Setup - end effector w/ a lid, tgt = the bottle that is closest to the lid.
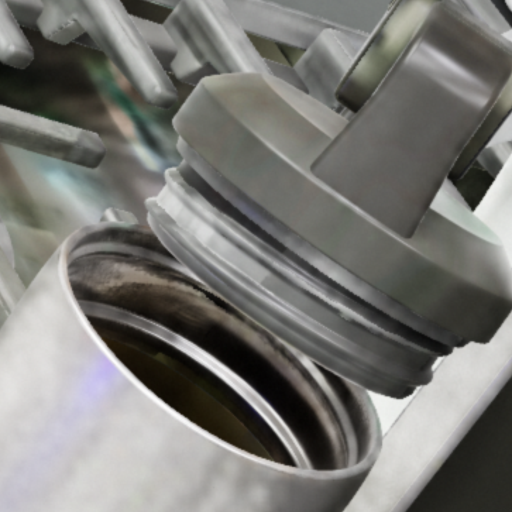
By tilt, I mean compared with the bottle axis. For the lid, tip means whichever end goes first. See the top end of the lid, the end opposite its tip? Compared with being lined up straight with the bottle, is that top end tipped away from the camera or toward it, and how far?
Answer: Away from the camera, 16 degrees.
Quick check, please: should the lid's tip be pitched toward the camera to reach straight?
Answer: No
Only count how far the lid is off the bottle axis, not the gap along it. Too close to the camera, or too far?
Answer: Too far.
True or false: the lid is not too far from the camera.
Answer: False
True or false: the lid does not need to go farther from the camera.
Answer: True
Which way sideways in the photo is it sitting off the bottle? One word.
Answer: right
